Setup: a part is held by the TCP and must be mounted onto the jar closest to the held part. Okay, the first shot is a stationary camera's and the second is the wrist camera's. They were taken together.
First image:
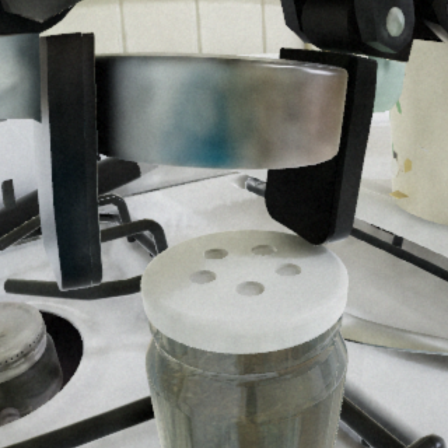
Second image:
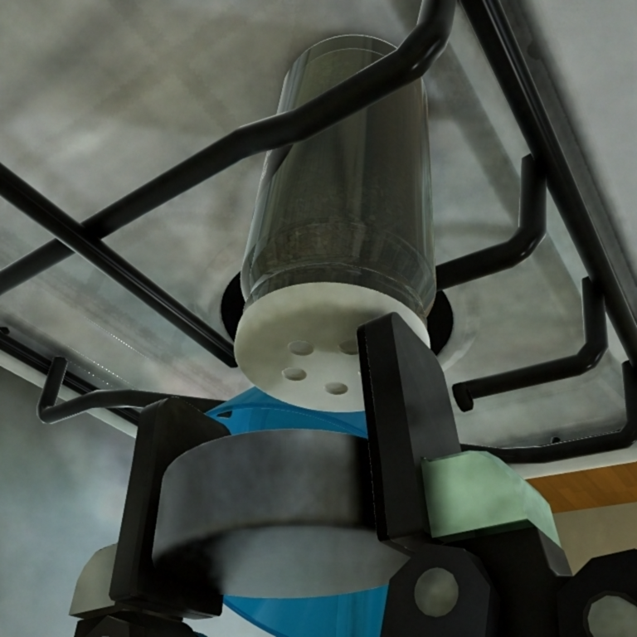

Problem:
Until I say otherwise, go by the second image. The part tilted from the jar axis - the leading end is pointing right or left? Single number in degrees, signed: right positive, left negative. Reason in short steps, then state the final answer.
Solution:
Leading end at (290, 484)
10 mm back along its center line: (290, 542)
If it were straight, that would be at (284, 542)
The difference has a component of 6.7 px right
At about 6.09 px/mm, that's 6.7 / 6.09 = 1.1 mm
Its tail end leans asin(1.1 / 10) = 6° that way, so its leading end points left
=> -6
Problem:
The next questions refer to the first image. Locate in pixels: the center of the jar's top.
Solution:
(244, 266)
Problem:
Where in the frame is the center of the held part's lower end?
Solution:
(208, 137)
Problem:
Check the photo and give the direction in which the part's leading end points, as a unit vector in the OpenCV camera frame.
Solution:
[-0.05, 0.87, 0.49]
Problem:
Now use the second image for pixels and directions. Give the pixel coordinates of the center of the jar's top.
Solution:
(330, 367)
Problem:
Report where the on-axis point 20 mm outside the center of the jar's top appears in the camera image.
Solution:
(323, 461)
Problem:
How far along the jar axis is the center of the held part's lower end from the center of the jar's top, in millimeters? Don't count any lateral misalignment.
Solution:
24.6 mm
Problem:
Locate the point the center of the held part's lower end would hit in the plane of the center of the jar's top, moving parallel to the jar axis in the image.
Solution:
(304, 365)
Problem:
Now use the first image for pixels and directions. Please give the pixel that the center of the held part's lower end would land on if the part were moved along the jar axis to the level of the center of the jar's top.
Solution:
(216, 267)
